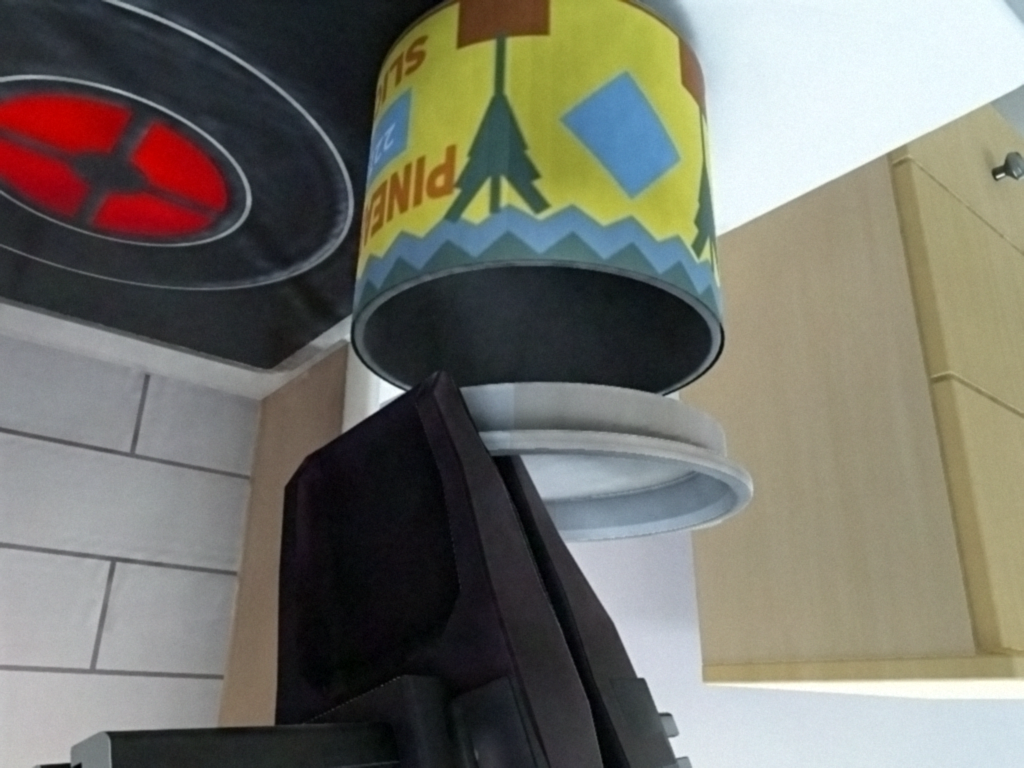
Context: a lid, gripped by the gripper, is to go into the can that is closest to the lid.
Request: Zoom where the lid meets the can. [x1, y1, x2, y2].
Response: [220, 90, 820, 690]
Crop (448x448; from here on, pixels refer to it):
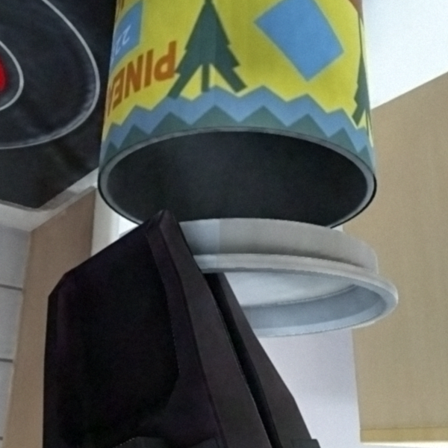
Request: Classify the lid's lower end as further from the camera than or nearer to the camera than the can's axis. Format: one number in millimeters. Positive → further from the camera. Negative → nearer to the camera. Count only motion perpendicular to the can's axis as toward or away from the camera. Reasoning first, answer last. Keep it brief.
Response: Leading end at (238, 266), can at (235, 196)
Gap along the axis ≈ 17.6 mm
Pushed straight in, it lands at (239, 191)
Its miss has a component of 5.1 px nearer to the camera
Scale that way ≈ 1.81 px/mm
Offset = 5.1 / 1.81 = 2.8 mm
Answer: -2.8
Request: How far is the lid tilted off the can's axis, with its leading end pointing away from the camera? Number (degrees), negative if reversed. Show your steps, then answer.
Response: Leading end at (238, 266)
10 mm back along its center line: (238, 311)
If it were straight, that would be at (237, 311)
The difference has a component of 0.2 px further from the camera
At about 1.12 px/mm, that's 0.2 / 1.12 = 0.2 mm
Its tail end leans asin(0.2 / 10) = 1° that way, so its leading end points nearer to the camera
Answer: -1
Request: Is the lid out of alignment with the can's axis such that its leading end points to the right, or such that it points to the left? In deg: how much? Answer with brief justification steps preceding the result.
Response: Leading end at (238, 266)
10 mm back along its center line: (238, 311)
If it were straight, that would be at (237, 311)
The difference has a component of 0.8 px to the right
At about 4.78 px/mm, that's 0.8 / 4.78 = 0.2 mm
Its tail end leans asin(0.2 / 10) = 1° that way, so its leading end points to the left
Answer: Left, 1 deg
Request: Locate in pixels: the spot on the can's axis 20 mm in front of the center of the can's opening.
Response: (234, 280)
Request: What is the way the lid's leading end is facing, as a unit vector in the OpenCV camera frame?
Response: [0.01, -0.93, 0.36]
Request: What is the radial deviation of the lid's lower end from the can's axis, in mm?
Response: 2.9 mm
